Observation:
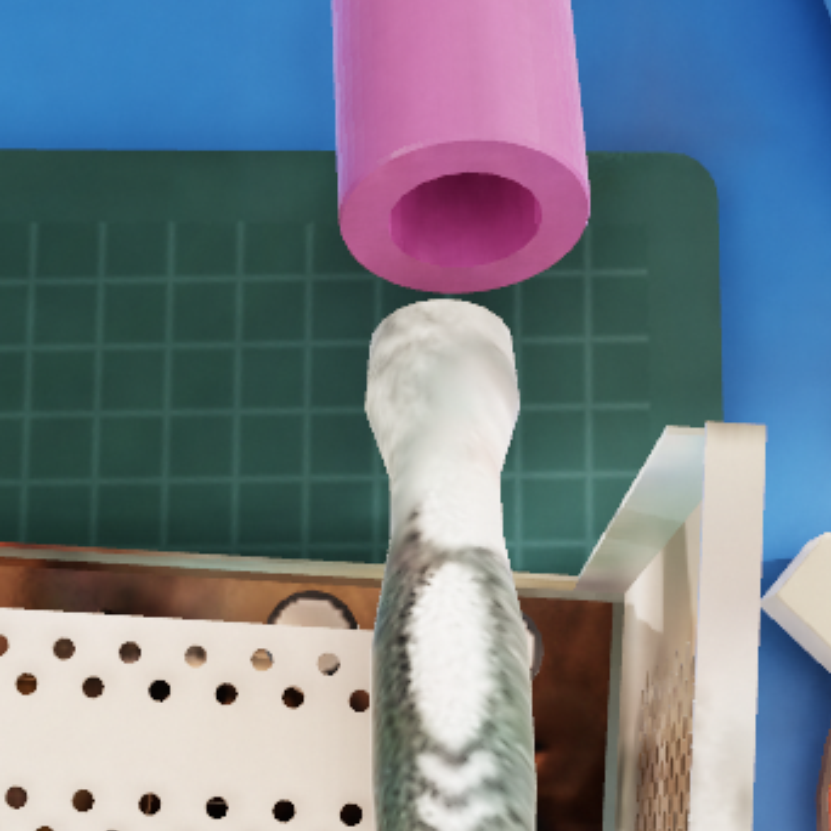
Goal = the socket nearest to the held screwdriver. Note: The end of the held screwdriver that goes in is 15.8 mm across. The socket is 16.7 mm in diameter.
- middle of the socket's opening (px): (464, 222)
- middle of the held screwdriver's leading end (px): (440, 341)
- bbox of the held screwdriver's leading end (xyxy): [369, 294, 512, 385]
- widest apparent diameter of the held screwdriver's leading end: 143 px
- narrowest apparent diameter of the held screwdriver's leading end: 91 px
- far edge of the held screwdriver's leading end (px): (444, 385)
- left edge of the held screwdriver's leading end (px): (369, 345)
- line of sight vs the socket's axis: 54.0°
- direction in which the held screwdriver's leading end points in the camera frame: [-0.01, -0.90, 0.44]
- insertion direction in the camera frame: [-0.04, -0.94, 0.33]
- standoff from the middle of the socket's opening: 14.7 mm
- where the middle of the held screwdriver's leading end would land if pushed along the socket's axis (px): (434, 224)
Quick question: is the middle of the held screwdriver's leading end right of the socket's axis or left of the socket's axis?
left
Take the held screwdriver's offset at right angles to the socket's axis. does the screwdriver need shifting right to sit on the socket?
yes
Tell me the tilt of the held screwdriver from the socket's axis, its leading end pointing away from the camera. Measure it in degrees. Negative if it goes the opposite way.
+7.0
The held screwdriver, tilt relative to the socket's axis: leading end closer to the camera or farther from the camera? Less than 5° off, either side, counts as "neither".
farther
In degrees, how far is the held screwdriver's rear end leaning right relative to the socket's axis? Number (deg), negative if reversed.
-1.5
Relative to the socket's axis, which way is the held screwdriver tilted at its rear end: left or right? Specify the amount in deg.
left, 1.5°
